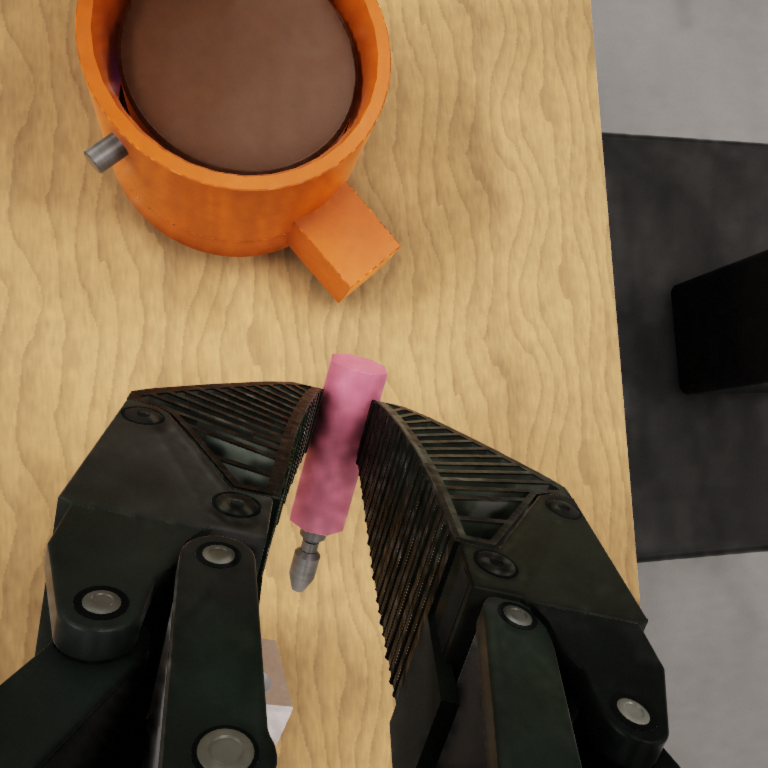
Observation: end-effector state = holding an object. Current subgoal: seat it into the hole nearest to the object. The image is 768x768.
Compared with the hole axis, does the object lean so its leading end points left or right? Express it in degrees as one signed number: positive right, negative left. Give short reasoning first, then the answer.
Leading end at (297, 589)
50 mm back along its center line: (352, 389)
If it were straight, that would be at (381, 397)
The difference has a component of 29.3 px left
At about 4.68 px/mm, that's 29.3 / 4.68 = 6.3 mm
Its rear end leans asin(6.3 / 50) = 7° that way, so its leading end points right
Answer: 7
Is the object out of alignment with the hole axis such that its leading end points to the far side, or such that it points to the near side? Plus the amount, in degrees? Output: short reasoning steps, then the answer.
If it were straight, the object would be seen about 59° from end-on
It's seen about 57° from end-on
Its rear end leans 59 - 57 = 2° to the near side, so its leading end points to the far side
Answer: far side, 2°
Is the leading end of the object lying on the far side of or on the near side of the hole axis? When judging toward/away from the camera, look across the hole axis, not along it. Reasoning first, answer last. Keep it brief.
Leading end at (297, 589), hole at (255, 680)
Gap along the axis ≈ 28.5 mm
Pushed straight in, it lands at (255, 686)
Its miss has a component of 6.3 px to the near side
Scale that way ≈ 2.77 px/mm
Offset = 6.3 / 2.77 = 2.3 mm
Answer: near side
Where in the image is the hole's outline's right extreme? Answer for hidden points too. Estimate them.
(270, 686)
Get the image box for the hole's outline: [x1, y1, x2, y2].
[239, 668, 271, 692]
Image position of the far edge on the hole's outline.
(259, 670)
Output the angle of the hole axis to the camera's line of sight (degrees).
52°
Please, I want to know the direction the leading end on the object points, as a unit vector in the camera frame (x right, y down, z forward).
[-0.26, 0.93, 0.27]
